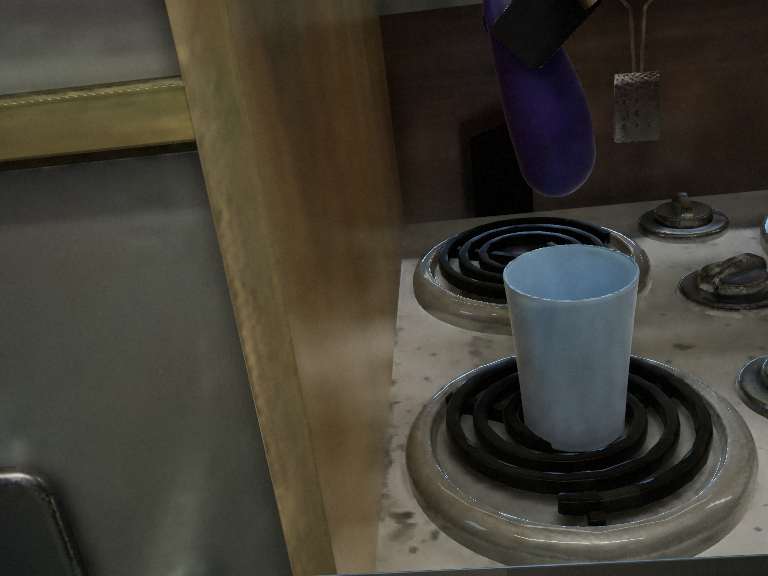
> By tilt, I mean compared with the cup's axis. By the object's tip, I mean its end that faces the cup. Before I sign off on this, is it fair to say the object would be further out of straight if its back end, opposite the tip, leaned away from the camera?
No

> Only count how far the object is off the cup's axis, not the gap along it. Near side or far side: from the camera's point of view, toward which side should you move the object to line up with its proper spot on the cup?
Near side

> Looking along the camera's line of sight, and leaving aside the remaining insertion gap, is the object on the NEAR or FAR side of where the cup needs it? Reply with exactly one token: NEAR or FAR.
FAR

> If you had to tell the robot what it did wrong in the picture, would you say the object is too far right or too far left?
I'd say it's too far left.

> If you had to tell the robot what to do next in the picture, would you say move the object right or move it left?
I'd say move it right.

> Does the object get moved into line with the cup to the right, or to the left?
right

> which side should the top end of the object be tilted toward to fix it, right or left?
right

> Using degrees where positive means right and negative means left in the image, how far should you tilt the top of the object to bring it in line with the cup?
13°
